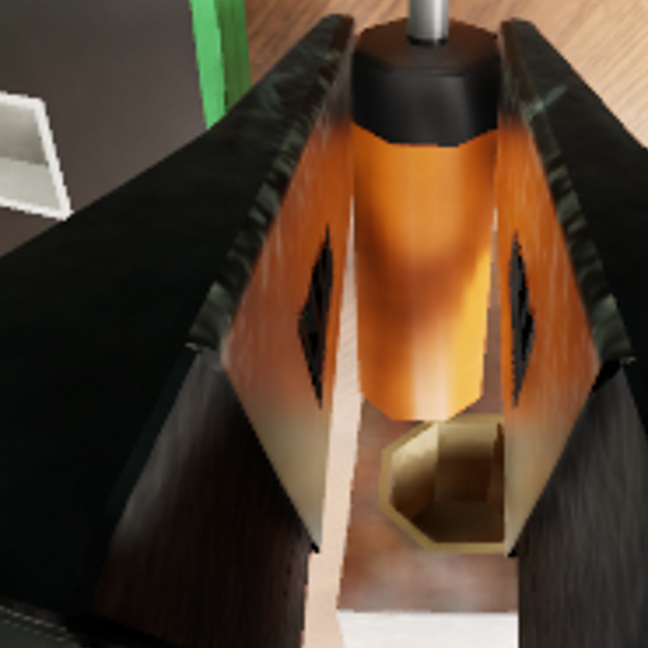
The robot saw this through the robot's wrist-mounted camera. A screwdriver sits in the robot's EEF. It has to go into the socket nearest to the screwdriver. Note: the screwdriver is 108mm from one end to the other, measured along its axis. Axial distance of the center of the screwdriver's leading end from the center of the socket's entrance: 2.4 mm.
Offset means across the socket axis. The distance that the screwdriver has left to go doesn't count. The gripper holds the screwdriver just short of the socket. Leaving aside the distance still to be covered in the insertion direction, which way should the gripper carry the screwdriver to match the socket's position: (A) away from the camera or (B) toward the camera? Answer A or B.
B
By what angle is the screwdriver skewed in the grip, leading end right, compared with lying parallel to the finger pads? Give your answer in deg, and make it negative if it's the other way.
0
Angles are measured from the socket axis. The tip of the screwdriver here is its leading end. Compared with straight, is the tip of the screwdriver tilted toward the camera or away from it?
The tip is tilted 8° toward the camera.
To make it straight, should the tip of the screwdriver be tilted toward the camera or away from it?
The tip should be tilted 8° away from the camera.
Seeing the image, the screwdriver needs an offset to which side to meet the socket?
The right
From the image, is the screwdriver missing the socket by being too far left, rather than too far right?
Yes
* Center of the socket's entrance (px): x=467, y=480
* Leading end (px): x=420, y=383
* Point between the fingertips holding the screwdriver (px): x=427, y=52
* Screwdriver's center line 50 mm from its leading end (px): x=426, y=112
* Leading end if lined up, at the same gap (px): x=468, y=473
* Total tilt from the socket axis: 8 degrees
